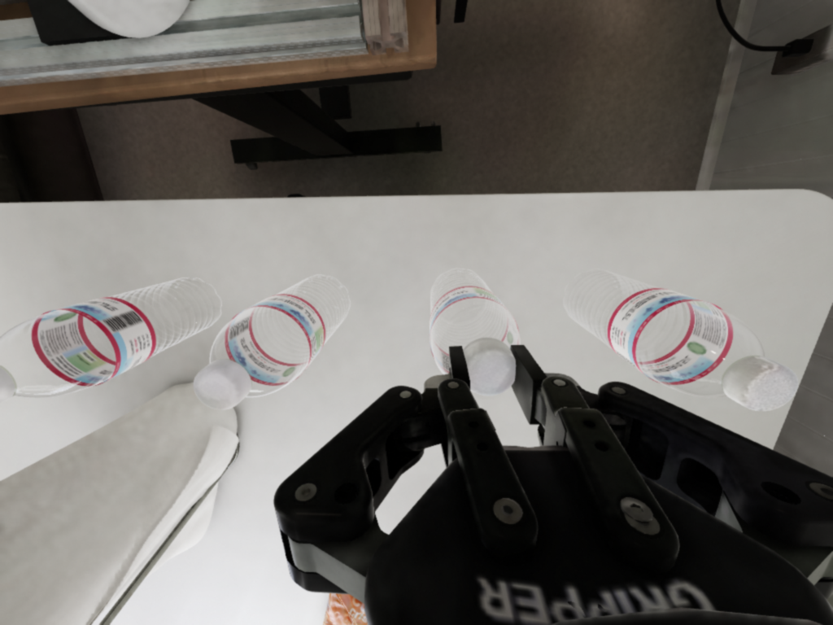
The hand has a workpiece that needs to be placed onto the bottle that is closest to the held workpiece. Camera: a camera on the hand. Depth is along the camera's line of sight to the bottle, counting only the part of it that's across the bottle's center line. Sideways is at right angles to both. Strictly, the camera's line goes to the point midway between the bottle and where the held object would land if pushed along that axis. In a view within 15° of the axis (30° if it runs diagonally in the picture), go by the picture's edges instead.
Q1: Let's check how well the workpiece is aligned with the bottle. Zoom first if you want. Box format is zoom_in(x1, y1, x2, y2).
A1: zoom_in(420, 300, 550, 430)
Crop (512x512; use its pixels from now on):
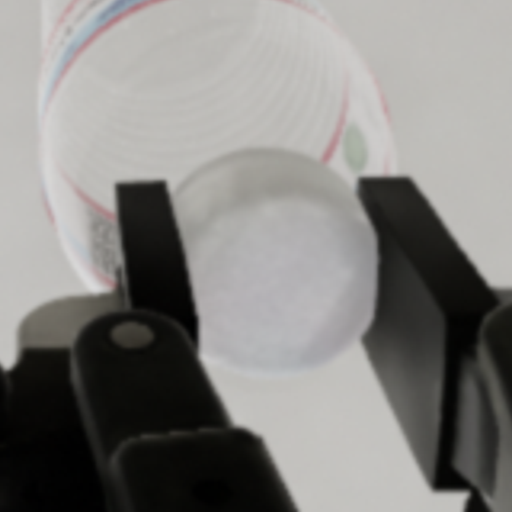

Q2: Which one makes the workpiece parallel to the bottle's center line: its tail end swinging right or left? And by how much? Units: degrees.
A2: right, 0.4 degrees

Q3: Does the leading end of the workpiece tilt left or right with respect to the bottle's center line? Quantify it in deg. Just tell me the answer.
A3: right, 0.4 degrees

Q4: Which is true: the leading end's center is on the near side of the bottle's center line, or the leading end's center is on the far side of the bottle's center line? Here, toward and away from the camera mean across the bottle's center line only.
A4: near side
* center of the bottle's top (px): (270,324)
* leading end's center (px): (260,244)
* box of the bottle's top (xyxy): [189, 251, 352, 394]
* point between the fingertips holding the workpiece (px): (257,245)
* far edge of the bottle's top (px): (294,390)
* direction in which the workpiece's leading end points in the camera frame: [0.06, -0.28, 0.96]
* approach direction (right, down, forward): [0.04, -0.31, 0.95]
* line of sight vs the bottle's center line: 32.0 degrees
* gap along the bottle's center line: 2 mm
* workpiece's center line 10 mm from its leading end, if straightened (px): (274,281)
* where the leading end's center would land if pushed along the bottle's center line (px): (258,239)
